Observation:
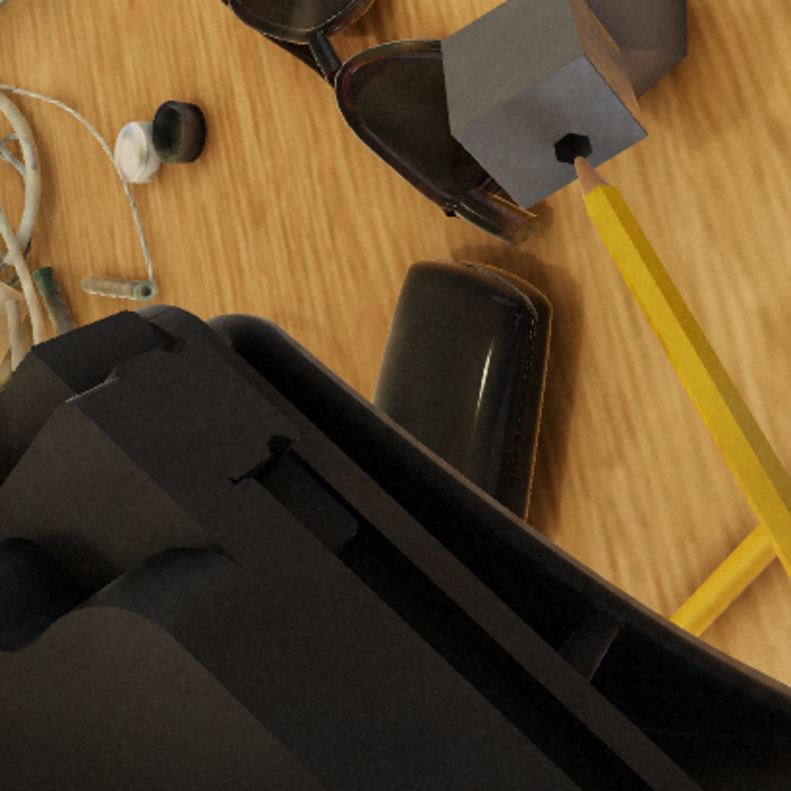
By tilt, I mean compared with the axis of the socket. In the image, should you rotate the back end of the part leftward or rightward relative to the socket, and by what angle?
Leftward, 11°

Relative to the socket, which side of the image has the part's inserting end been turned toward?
Left

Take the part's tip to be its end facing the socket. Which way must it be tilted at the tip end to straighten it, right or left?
right

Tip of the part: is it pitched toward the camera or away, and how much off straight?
Toward, 4°

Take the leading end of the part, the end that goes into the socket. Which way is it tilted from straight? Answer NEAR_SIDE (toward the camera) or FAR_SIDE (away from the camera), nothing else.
NEAR_SIDE
